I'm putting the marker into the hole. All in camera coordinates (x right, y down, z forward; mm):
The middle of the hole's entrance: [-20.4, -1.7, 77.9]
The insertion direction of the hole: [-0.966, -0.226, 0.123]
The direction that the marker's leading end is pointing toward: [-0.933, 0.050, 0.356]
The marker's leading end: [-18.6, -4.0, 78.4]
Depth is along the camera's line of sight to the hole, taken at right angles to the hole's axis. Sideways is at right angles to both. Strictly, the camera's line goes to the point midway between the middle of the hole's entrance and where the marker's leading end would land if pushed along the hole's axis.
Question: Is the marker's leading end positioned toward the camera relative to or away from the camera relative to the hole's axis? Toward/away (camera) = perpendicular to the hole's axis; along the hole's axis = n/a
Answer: away

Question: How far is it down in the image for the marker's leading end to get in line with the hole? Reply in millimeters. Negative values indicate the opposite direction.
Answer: 2.6

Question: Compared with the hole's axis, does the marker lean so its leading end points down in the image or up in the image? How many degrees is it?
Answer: 15° down

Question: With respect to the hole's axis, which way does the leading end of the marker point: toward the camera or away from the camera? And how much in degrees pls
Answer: 15° away
